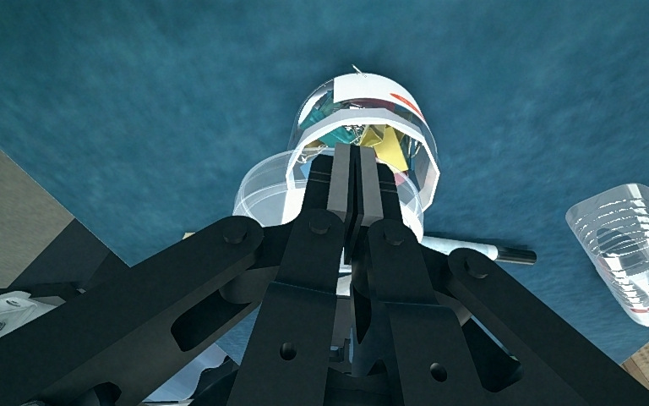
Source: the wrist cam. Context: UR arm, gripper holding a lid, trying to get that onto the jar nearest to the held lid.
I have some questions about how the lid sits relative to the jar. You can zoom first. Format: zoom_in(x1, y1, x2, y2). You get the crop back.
zoom_in(150, 0, 520, 370)
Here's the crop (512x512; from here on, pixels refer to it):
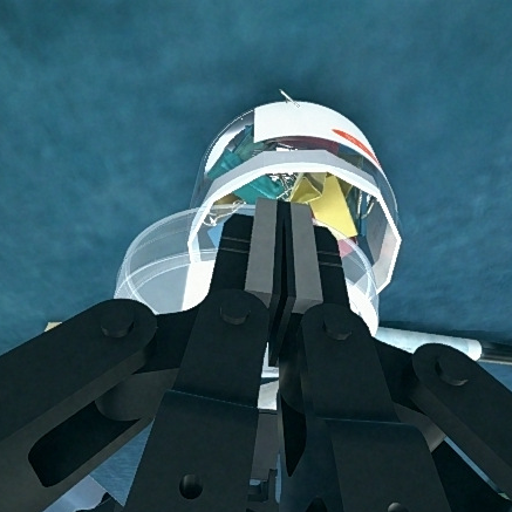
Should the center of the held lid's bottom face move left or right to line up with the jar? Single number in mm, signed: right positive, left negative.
19.3
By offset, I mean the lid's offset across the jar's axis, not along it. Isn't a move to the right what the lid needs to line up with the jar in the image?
Yes
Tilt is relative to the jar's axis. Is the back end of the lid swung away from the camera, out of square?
Yes
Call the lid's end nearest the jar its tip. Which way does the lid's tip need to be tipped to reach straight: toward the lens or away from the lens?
Away from the lens, by 14°.
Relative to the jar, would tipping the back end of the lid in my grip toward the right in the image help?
Yes
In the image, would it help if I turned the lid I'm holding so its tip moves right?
No
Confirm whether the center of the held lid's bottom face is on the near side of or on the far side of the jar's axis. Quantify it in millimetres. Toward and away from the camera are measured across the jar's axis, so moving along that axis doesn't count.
0.3 mm to the far side
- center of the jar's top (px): (291, 263)
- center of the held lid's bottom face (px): (247, 290)
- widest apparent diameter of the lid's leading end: 251 px
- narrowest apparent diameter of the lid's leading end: 140 px
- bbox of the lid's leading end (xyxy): [124, 203, 374, 343]
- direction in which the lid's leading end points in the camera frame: [0.08, -0.83, 0.56]
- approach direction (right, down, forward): [0.04, -0.67, 0.74]
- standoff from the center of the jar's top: 16.8 mm
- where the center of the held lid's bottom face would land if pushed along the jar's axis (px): (247, 264)
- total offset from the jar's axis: 19.3 mm
